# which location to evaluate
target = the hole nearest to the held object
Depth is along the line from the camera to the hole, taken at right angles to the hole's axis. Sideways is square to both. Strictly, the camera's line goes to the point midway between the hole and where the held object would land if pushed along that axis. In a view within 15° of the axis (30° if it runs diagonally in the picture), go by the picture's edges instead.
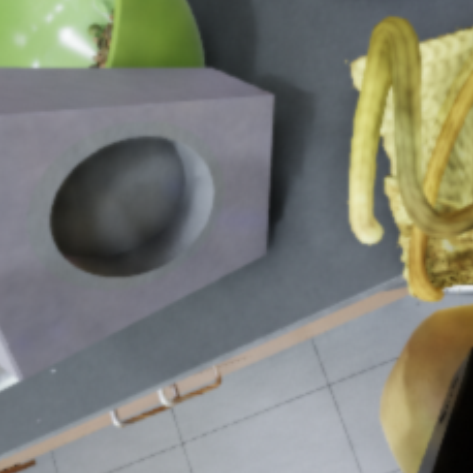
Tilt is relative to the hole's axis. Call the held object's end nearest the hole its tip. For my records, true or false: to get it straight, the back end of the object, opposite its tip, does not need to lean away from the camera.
True
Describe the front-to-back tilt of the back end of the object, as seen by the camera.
Leaning away from the camera
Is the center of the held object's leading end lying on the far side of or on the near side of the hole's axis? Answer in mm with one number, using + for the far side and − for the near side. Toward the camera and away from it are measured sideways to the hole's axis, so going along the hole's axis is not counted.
+3
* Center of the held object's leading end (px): (398, 357)
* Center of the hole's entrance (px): (146, 210)
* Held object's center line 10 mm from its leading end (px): (423, 371)
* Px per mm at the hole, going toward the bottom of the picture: 2.5
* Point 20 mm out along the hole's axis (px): (179, 229)
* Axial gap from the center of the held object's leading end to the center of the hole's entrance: 127 mm
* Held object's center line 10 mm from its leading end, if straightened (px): (422, 371)
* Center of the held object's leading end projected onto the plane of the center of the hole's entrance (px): (151, 213)
